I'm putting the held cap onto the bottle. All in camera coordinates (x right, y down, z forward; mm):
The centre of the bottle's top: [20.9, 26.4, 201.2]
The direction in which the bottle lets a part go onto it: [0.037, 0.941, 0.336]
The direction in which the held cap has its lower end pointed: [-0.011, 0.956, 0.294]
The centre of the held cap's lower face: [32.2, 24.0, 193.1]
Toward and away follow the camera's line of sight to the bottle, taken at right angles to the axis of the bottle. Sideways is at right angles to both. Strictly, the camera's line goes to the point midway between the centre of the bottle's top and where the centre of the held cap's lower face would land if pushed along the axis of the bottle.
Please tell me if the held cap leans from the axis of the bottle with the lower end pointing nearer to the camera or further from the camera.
nearer
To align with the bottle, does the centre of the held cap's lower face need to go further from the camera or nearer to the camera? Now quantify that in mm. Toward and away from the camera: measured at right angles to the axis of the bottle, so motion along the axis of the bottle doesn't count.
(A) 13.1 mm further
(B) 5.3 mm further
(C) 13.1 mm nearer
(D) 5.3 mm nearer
B
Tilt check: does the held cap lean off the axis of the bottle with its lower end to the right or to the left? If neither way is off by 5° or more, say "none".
none
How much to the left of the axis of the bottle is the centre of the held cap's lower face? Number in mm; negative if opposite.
-12.2
